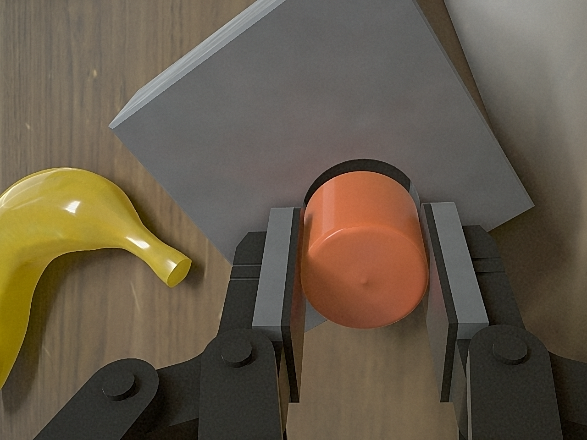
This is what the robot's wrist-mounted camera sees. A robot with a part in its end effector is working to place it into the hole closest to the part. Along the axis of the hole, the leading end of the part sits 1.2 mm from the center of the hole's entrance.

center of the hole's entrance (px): (360, 213)
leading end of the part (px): (360, 222)
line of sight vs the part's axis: 29 deg
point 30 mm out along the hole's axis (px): (374, 284)
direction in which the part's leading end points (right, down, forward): [0.07, -0.48, 0.88]
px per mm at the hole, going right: 4.2
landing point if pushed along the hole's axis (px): (360, 220)
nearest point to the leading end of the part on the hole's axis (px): (361, 215)
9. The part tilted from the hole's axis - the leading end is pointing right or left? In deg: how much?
right, 3 deg
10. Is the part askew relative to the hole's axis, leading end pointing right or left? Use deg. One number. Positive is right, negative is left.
3
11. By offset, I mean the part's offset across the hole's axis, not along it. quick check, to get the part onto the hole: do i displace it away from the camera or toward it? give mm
toward the camera, 1.7 mm
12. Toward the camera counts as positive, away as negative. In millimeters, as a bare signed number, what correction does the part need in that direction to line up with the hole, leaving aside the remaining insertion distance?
1.7
